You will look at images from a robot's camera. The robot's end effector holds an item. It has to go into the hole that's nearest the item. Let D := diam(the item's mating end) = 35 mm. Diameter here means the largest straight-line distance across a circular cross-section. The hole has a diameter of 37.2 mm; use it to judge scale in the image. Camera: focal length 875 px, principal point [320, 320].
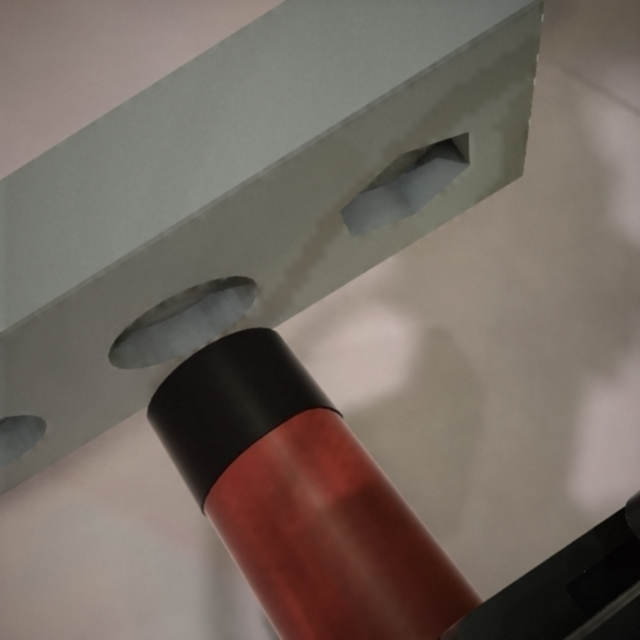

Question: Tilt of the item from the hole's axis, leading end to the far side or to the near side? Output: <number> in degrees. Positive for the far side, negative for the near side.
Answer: 9
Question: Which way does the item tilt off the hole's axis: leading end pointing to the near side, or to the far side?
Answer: far side
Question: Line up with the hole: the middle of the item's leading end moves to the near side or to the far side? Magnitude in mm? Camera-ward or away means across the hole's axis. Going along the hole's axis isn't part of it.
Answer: 0.4 mm to the near side
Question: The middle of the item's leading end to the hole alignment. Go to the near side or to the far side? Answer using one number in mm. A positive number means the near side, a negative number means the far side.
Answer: 0.4
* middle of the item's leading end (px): [216, 380]
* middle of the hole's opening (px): [185, 324]
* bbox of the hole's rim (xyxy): [108, 276, 257, 369]
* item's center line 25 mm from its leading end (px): [277, 469]
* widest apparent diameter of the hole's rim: 166 px
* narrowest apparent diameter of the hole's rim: 57 px
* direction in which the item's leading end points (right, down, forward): [-0.56, -0.72, 0.41]
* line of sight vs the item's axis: 65°
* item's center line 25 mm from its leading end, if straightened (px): [270, 479]
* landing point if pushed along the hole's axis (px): [186, 324]
